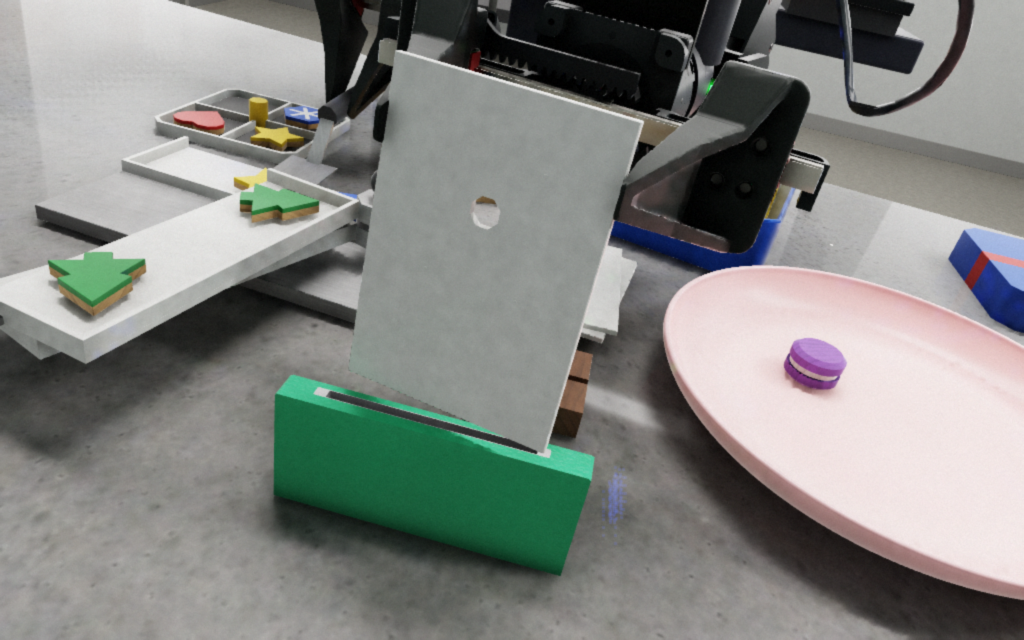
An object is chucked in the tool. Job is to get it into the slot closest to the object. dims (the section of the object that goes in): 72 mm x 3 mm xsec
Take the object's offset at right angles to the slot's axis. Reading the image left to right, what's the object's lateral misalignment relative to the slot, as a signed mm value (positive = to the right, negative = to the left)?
+3 mm
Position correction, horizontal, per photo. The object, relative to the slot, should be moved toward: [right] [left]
Left
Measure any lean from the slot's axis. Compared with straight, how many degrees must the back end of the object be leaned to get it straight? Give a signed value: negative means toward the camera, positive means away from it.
-6°
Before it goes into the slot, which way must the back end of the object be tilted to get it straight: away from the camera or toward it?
The back end must be tilted 6° toward the camera.
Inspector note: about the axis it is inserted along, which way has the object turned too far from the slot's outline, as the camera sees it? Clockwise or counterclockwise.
clockwise
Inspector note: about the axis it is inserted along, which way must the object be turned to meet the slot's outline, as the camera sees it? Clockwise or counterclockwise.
counterclockwise
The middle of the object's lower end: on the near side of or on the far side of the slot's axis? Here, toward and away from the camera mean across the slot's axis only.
Near side
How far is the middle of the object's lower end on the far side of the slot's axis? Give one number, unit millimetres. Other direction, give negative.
-1
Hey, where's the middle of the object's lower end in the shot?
(443,408)
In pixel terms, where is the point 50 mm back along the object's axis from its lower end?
(474,268)
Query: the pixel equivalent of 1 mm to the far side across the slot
2.0
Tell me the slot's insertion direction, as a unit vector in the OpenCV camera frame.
[-0.18, 0.84, 0.52]
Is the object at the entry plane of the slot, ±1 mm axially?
No
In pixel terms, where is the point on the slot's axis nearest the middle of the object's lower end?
(434,405)
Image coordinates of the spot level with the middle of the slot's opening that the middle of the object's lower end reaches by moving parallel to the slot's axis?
(441,425)
